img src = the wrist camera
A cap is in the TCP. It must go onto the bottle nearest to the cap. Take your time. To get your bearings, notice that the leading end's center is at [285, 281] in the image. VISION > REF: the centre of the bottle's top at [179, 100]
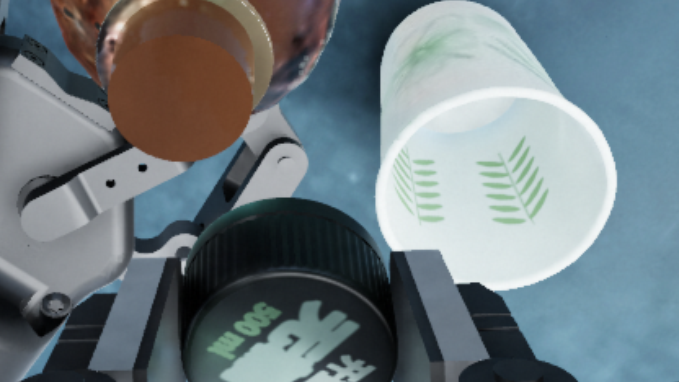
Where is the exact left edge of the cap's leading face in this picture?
[183, 275]
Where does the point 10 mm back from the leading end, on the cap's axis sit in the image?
[286, 328]
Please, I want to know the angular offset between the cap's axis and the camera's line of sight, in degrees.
39.0°
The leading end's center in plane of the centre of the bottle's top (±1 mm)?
no
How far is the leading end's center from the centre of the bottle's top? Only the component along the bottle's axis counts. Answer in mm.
29 mm
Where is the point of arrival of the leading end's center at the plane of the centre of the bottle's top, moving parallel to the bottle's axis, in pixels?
[284, 172]
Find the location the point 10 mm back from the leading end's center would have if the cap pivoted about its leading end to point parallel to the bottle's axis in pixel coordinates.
[285, 328]
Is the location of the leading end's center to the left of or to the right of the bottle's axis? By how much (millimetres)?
right, 19 mm
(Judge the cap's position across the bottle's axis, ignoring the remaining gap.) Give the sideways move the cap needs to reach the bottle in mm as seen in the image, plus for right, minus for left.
-19 mm
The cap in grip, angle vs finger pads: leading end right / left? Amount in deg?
right, 0.1°
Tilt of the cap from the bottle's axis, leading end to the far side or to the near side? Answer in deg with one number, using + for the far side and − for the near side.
0.7
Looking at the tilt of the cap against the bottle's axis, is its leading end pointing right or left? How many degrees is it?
left, 0.7°
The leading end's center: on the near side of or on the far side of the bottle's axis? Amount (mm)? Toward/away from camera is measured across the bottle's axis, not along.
far side, 13 mm
